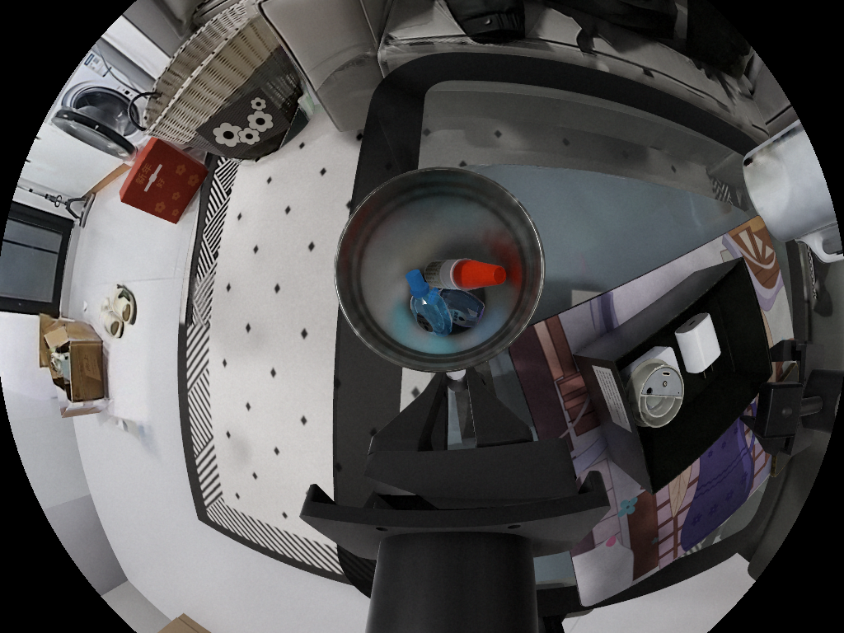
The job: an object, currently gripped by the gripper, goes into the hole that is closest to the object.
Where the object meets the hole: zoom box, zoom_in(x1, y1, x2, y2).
zoom_in(410, 350, 510, 450)
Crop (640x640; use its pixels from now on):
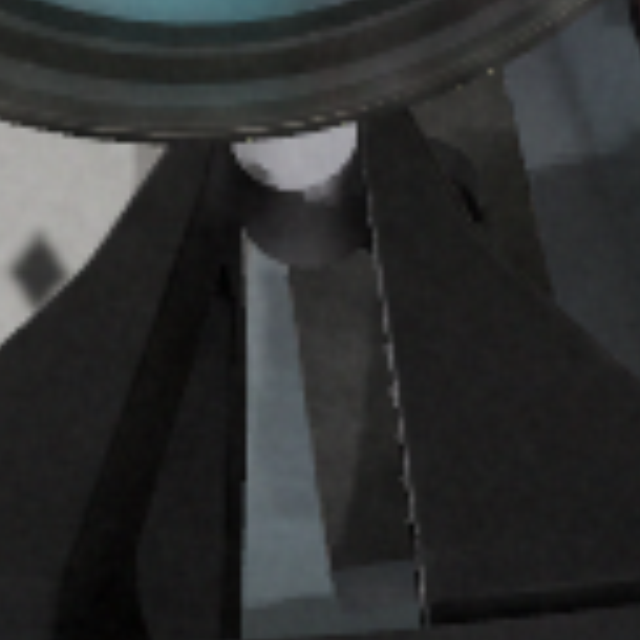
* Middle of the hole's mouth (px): (412, 199)
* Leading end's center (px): (311, 202)
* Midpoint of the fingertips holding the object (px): (300, 148)
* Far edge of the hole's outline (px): (402, 135)
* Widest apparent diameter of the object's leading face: 144 px
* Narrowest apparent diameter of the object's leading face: 127 px
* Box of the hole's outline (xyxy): [341, 136, 483, 264]
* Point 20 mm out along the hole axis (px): (404, 114)
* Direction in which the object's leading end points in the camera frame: [0.21, 0.61, 0.77]
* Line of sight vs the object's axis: 25°
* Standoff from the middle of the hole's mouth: 24 mm
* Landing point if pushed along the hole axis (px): (330, 297)
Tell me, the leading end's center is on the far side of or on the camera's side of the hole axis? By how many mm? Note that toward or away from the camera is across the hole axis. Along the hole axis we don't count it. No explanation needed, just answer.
Camera's side, 10 mm
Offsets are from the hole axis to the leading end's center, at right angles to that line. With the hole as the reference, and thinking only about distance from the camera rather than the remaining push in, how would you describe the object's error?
Closer to the camera than the target
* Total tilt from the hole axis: 1°
